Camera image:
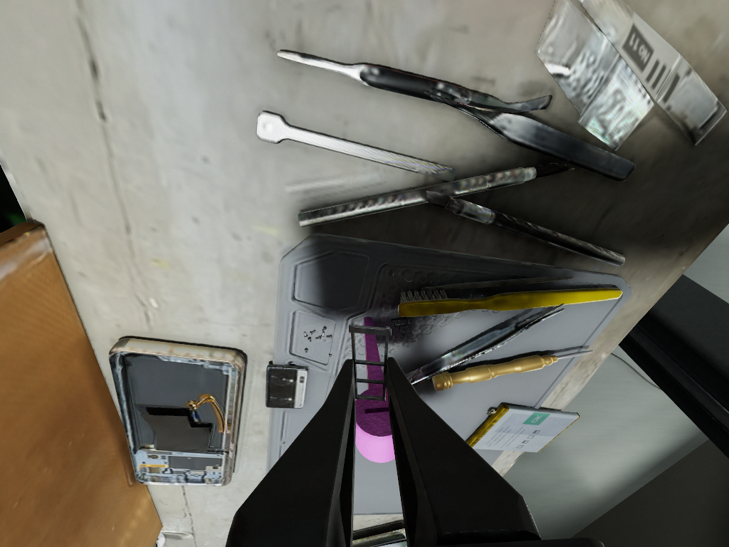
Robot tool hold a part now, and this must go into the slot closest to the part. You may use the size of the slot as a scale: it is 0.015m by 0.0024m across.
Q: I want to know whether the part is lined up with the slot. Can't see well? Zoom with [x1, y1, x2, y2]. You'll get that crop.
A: [310, 300, 450, 440]
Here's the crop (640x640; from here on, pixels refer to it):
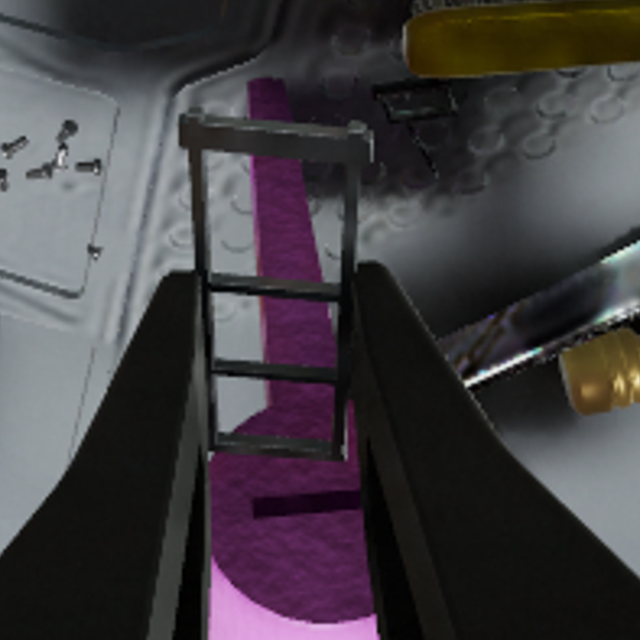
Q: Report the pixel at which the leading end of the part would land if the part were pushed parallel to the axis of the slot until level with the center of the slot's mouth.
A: (276, 533)
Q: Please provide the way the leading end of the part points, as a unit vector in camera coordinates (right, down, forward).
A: [0.01, 0.87, 0.50]
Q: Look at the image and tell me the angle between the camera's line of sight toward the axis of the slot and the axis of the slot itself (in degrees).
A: 32°
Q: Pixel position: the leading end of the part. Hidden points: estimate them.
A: (274, 455)
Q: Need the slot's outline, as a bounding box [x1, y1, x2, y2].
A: [251, 486, 395, 519]
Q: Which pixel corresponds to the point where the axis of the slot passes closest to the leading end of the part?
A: (323, 424)
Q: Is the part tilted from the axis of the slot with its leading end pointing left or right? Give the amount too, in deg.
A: 0°
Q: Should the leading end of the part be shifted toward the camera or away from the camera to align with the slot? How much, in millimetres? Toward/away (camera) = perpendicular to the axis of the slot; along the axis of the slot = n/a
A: away, 4 mm
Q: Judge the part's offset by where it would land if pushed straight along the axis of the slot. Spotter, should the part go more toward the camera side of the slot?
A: No
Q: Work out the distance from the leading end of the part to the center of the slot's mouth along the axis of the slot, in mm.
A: 14 mm
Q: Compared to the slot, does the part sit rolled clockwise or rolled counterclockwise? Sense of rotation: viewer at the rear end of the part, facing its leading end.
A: clockwise
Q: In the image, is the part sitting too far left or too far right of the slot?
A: Left
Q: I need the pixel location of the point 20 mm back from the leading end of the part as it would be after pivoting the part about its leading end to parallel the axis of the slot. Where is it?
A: (271, 324)
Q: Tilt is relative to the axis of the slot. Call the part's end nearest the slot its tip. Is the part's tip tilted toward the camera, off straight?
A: Yes.
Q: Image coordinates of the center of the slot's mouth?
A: (322, 502)
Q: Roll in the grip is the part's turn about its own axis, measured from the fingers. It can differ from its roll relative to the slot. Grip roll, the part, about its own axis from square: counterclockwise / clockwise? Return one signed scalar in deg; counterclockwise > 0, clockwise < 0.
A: -11
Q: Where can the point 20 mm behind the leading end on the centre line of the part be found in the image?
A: (273, 308)
